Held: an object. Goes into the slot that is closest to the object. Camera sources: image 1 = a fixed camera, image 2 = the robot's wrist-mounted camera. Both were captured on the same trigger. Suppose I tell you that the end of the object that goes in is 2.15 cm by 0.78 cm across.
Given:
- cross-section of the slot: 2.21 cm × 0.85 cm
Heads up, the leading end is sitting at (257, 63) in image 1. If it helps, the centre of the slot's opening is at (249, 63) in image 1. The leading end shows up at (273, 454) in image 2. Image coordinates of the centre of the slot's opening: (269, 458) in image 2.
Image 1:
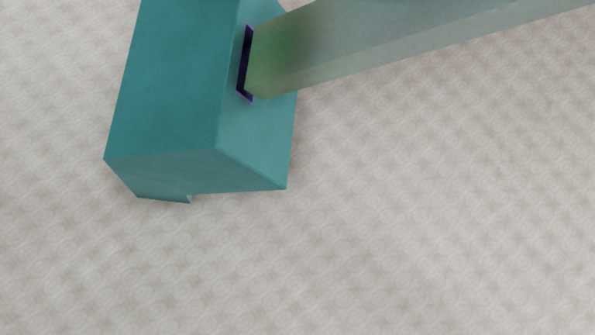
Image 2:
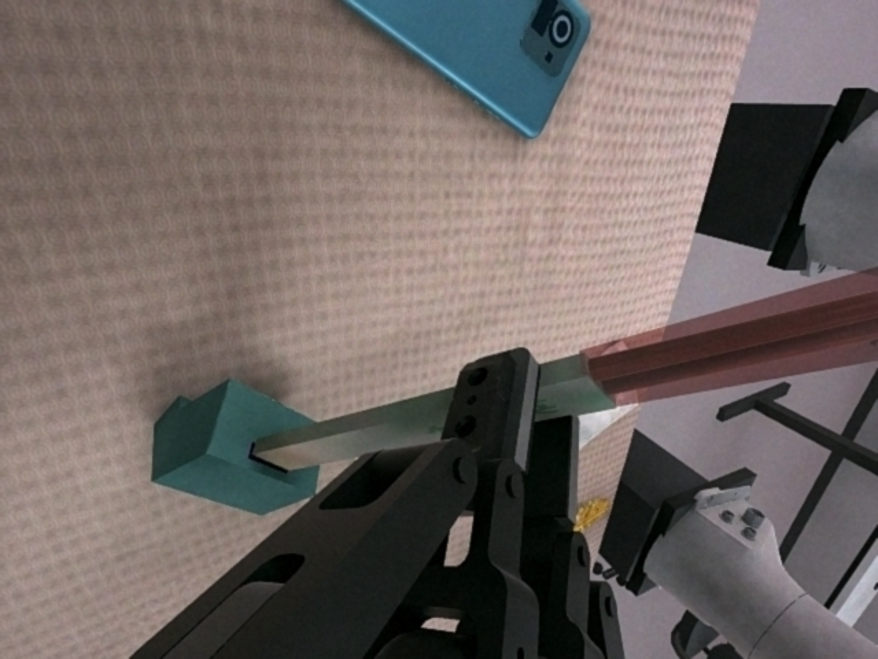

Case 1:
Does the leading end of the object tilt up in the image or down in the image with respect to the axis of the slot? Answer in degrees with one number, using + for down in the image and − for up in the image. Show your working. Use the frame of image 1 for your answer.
Leading end at (257, 63)
50 mm back along its center line: (412, 8)
If it were straight, that would be at (424, 29)
The difference has a component of 23.1 px up in the image
At about 4.23 px/mm, that's 23.1 / 4.23 = 5.5 mm
Its back end leans asin(5.5 / 50) = 6° that way, so its leading end points down in the image
Answer: 6
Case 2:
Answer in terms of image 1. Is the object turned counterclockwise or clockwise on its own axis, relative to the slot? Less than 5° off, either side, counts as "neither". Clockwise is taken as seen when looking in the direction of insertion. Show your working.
Across its leading end, its midline runs from (252, 95) to (262, 32)
Matched to the slot, that would run from (253, 95) to (262, 32)
So it's rolled about 1° clockwise
Answer: neither
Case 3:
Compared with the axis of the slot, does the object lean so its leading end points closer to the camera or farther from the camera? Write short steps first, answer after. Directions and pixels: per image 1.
If it were straight, the object would be seen about 59° from end-on
It's seen about 51° from end-on
Its back end leans 59 - 51 = 8° closer to the camera, so its leading end points farther from the camera
Answer: Farther
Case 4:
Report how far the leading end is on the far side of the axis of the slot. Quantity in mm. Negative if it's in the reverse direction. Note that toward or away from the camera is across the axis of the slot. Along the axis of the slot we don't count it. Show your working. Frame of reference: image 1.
Image 1: leading end at (257, 63), slot at (249, 63)
Image 2: leading end at (273, 454), slot at (269, 458)
Let g be the gap along the axis, d the offset away from image 1's camera, and s the offset downward in image 1
s ≈ 0.5 mm
In image 1 it looks 2.5 mm out along the axis: 0.84 g + 0.54 d = 2.5
In image 2 it looks -0.7 mm across the axis (down is positive): -1.0 d + 0.08 s = -0.7
Solving: g = 2.5 mm, d = 0.7 mm
Answer: 0.7
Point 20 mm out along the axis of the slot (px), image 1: (308, 51)
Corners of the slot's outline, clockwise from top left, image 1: (246, 23), (261, 38), (252, 102), (235, 89)
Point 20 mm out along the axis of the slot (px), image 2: (298, 445)
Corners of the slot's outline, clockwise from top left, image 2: (252, 441), (290, 457), (287, 474), (247, 458)
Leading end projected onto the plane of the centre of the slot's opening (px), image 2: (270, 456)
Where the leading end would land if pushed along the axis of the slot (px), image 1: (250, 64)
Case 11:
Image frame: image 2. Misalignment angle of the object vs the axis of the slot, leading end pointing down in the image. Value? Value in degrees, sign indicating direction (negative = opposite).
-7
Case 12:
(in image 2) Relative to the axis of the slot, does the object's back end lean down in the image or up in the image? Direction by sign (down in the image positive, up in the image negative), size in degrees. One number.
7
